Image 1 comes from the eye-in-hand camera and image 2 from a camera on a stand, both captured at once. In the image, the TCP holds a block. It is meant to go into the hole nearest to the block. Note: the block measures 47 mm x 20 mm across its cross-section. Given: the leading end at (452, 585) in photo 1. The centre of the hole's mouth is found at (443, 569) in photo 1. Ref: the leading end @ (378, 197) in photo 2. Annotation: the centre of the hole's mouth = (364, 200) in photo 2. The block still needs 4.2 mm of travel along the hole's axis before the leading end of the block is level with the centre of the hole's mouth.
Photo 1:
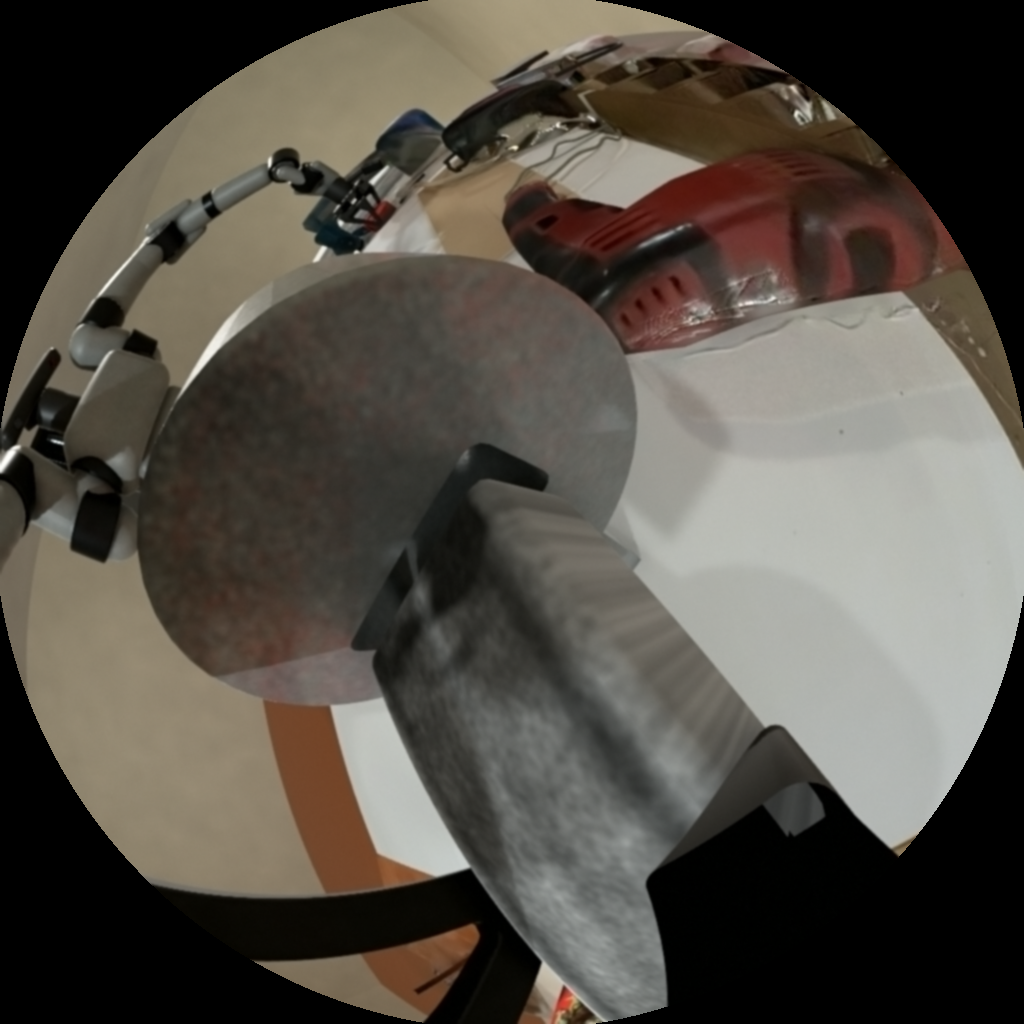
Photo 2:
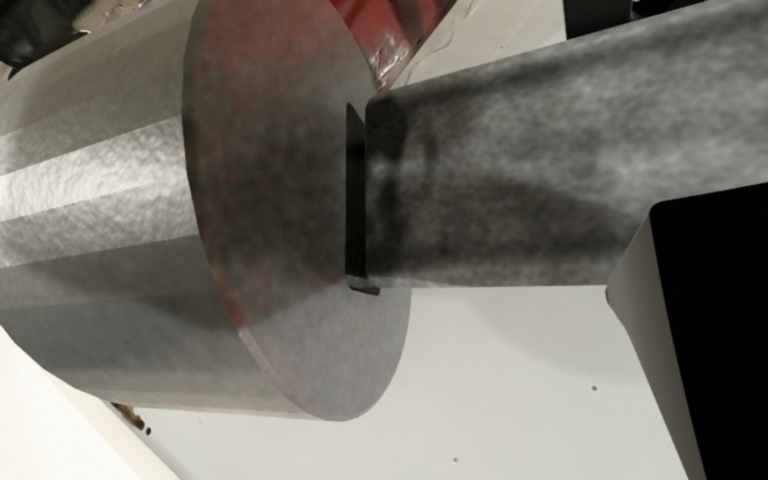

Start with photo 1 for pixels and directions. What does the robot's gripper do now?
Swing the block's back end 5° to the right, pivoting on its leading end. Twist it 7° clockwise, as seen from its back end. Then guide it straight in.
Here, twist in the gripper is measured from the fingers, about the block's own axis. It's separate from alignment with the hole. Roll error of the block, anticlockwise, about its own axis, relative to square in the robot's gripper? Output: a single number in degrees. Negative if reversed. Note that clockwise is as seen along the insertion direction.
7
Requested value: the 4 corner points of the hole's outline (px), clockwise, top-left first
(474, 436), (554, 475), (428, 645), (346, 652)
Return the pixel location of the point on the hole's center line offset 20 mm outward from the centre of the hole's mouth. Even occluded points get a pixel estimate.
(504, 656)
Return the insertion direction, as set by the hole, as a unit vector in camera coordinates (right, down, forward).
[-0.56, -0.60, 0.57]
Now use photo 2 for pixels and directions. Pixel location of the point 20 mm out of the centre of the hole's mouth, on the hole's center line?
(439, 187)
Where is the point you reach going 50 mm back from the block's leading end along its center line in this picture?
(610, 164)
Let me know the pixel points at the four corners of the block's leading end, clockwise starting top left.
(361, 96), (390, 133), (393, 285), (362, 285)
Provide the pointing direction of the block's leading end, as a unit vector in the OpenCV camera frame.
[-0.92, 0.08, 0.38]
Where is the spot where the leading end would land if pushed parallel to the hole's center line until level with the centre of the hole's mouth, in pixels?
(363, 199)
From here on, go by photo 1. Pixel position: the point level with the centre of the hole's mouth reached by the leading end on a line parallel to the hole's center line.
(441, 569)
